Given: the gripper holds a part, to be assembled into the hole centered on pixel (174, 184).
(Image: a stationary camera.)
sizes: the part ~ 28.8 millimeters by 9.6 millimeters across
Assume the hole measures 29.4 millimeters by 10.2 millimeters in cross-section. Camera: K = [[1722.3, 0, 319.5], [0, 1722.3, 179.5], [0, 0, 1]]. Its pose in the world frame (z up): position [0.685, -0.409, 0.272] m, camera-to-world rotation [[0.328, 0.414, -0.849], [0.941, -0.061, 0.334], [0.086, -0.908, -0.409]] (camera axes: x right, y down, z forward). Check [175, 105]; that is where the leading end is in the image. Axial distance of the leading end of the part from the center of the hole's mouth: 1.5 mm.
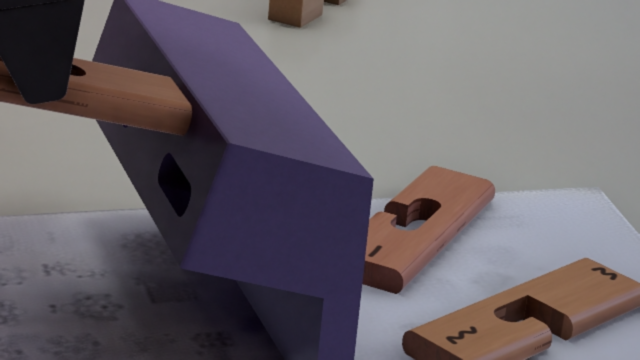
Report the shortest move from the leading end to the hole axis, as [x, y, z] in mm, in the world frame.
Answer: [16.2, -5.3, -17.0]

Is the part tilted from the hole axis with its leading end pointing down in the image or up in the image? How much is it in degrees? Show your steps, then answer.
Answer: Leading end at [175, 105]
50 mm back along its center line: [10, 73]
If it were straight, that would be at [12, 64]
The difference has a component of 9.9 px down in the image
At about 3.6 px/mm, that's 9.9 / 3.6 = 2.8 mm
Its rear end leans asin(2.8 / 50) = 3° that way, so its leading end points up in the image
Answer: 3° up

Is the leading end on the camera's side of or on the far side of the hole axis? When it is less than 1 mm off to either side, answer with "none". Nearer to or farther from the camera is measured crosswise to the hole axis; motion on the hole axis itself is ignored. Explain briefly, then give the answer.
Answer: Leading end at [175, 105], hole at [174, 184]
Gap along the axis ≈ 1.5 mm
Pushed straight in, it lands at [180, 107]
Its miss has a component of 12.1 px away from the camera
Scale that way ≈ 1.26 px/mm
Offset = 12.1 / 1.26 = 9.6 mm
Answer: Far side

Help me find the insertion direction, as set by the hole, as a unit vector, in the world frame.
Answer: [0.00, 0.95, -0.30]

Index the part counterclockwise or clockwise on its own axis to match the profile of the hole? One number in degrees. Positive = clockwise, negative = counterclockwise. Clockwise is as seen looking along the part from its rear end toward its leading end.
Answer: 0
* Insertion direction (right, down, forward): [0.87, 0.21, 0.44]
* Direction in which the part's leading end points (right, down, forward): [0.89, 0.16, 0.44]
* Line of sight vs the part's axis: 69°
